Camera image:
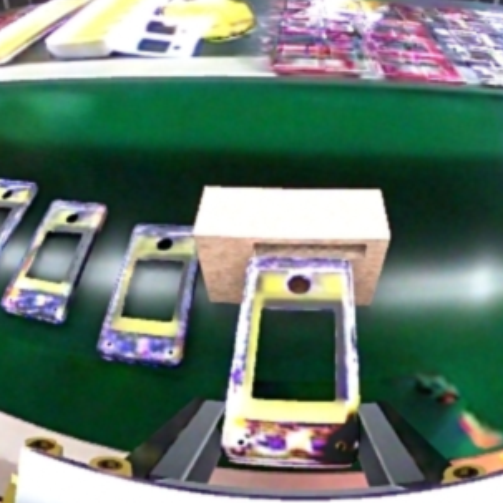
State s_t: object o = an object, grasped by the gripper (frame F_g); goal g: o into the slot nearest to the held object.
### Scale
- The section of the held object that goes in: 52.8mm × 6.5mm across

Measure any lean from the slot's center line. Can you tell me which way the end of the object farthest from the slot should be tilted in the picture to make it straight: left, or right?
Right

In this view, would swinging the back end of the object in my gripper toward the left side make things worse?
Yes

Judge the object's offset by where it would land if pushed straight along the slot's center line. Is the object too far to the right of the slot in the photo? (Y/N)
N

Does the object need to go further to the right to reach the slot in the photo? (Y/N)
Y

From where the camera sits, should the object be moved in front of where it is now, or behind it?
in front

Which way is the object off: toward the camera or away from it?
Away from the camera, 5.2 mm.

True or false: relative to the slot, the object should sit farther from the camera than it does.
False
